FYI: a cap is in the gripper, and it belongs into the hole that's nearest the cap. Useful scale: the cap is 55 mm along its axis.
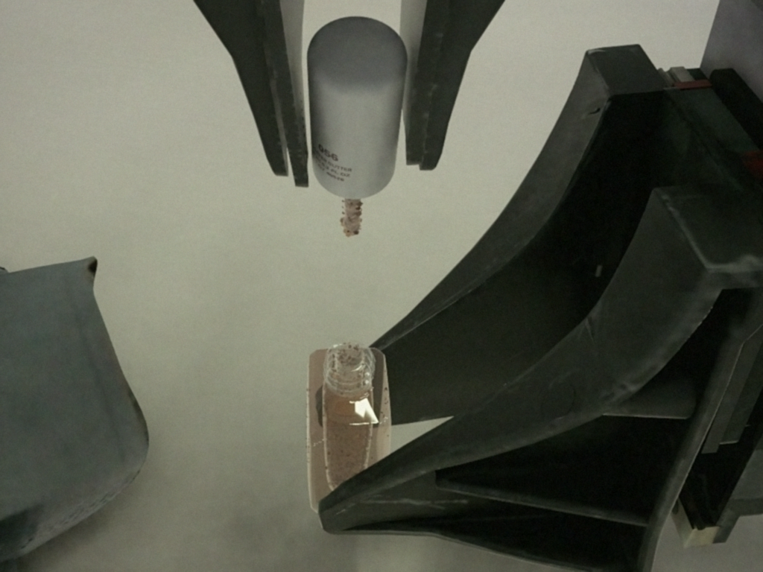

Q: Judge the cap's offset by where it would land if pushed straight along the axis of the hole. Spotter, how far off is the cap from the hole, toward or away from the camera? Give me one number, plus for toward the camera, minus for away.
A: -1.8 mm
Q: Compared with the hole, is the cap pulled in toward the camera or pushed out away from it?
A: Pushed out
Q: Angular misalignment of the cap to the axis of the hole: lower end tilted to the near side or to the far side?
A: Far side
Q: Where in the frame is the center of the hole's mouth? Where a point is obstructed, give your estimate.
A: (349, 354)
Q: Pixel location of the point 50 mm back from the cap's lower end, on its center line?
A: (356, 73)
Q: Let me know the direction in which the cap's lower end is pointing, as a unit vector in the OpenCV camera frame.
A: [-0.05, 0.40, 0.91]
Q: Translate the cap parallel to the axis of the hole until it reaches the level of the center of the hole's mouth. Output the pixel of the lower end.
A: (349, 349)
